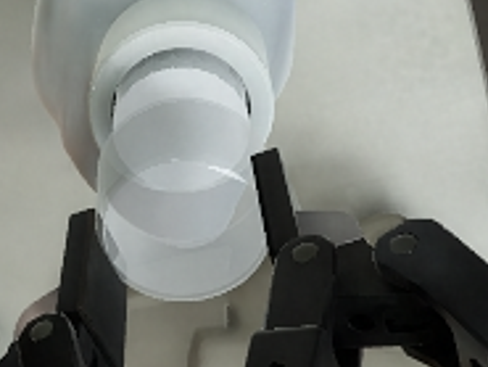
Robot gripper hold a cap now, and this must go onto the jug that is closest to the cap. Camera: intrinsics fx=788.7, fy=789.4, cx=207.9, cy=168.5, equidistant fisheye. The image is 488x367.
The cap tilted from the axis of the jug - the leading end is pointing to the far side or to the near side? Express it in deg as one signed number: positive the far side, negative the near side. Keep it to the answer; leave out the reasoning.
-3
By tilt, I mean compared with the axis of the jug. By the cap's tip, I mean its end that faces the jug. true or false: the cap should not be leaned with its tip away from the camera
false
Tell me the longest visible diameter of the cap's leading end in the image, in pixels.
170 px
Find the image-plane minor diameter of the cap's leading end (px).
144 px
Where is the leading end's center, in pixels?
(183, 173)
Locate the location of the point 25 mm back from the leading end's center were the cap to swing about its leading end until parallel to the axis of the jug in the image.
(185, 228)
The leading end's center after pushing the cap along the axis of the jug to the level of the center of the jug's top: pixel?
(181, 131)
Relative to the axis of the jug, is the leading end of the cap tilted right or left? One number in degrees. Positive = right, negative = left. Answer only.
0
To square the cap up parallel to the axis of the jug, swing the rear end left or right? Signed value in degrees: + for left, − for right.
0
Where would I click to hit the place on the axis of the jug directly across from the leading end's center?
(182, 173)
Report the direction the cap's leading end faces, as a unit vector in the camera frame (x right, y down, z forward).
[-0.05, -0.55, 0.83]
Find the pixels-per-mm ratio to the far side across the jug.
3.1
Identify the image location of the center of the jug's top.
(181, 131)
